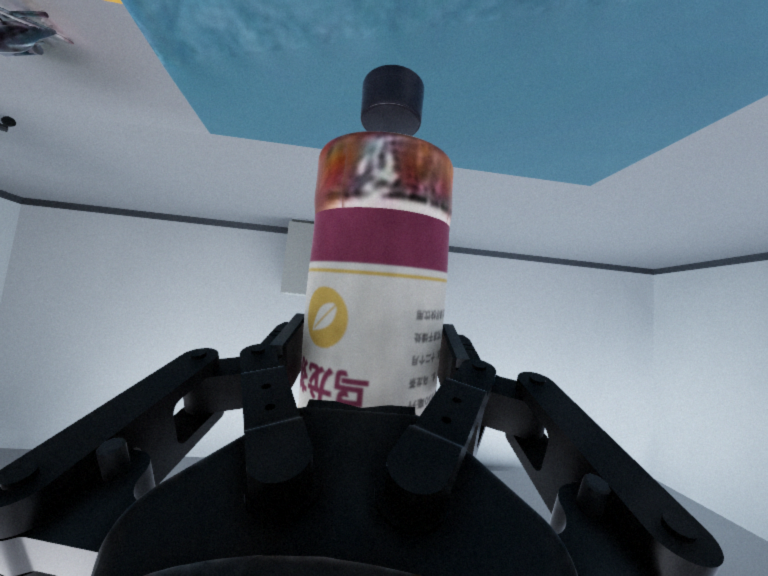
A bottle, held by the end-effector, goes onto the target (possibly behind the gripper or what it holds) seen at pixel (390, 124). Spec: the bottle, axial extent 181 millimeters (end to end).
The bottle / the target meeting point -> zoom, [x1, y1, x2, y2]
[130, 20, 490, 380]
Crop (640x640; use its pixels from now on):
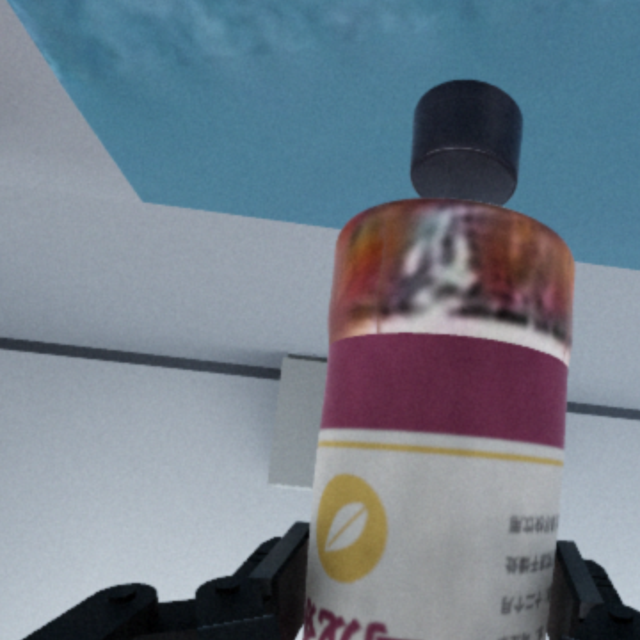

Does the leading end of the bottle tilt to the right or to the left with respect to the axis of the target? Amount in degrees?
left, 1 deg

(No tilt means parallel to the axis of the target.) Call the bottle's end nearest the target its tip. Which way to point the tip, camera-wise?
Away from the camera.

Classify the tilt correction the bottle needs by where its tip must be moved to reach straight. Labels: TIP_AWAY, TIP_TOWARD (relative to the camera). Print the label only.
TIP_AWAY

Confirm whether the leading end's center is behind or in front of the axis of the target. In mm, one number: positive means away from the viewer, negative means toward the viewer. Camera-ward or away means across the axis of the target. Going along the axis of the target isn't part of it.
-4

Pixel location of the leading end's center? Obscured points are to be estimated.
[456, 248]

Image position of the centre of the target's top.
[462, 185]

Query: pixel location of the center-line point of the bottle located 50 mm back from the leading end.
[440, 434]

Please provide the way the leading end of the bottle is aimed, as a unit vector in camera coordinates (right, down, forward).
[0.08, -1.00, -0.01]

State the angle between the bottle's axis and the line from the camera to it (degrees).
68 deg

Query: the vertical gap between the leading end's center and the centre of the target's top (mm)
21 mm

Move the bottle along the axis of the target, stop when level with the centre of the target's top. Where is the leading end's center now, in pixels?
[462, 176]

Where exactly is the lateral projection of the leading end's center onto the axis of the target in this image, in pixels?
[456, 256]

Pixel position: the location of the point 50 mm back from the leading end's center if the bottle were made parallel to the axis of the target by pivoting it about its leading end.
[439, 431]
